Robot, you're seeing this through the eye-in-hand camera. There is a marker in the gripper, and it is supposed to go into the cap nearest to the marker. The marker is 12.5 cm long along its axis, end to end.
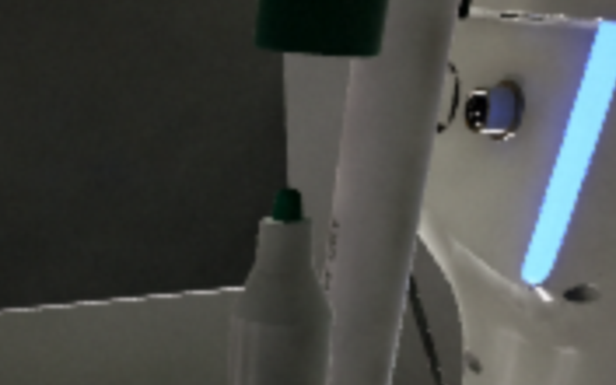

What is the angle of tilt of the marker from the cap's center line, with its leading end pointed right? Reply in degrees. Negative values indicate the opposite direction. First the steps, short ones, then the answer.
Leading end at (288, 188)
20 mm back along its center line: (281, 339)
If it were straight, that would be at (272, 338)
The difference has a component of 8.8 px right
At about 7.25 px/mm, that's 8.8 / 7.25 = 1.2 mm
Its rear end leans asin(1.2 / 20) = 3° that way, so its leading end points left
Answer: -3
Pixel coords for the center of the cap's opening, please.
(316, 51)
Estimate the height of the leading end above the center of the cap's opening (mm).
16.0 mm
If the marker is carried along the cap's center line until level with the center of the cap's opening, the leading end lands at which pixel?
(303, 51)
